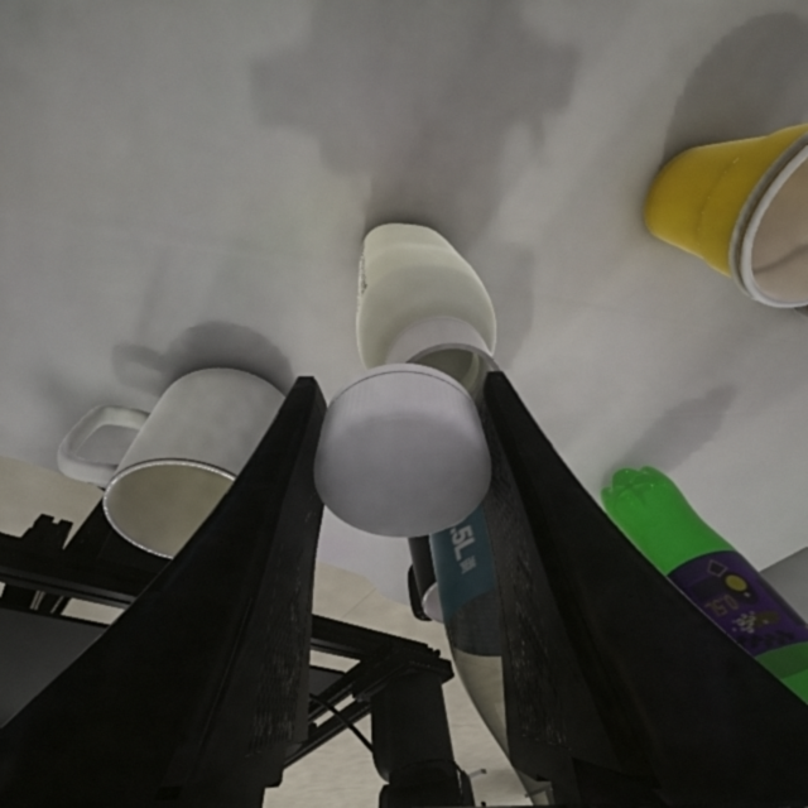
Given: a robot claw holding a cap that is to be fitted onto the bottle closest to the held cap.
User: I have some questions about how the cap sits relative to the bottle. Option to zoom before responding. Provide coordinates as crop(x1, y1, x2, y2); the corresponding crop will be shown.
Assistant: crop(210, 230, 600, 620)
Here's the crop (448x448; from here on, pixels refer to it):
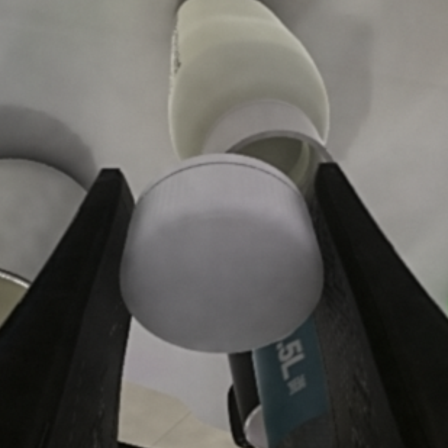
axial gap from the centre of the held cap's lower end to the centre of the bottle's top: 16.5 mm
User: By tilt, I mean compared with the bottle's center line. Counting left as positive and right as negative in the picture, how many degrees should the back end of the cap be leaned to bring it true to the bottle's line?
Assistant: -4°
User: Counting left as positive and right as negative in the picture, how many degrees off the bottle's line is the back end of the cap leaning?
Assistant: 4°
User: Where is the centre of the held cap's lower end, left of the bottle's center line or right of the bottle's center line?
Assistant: left
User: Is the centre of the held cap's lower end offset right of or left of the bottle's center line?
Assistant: left
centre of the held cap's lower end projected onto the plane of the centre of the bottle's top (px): (214, 192)
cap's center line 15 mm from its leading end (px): (222, 281)
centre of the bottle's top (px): (272, 190)
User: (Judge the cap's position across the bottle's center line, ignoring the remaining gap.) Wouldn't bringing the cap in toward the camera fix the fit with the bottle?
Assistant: No
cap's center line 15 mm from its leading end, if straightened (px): (227, 281)
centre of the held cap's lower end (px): (220, 233)
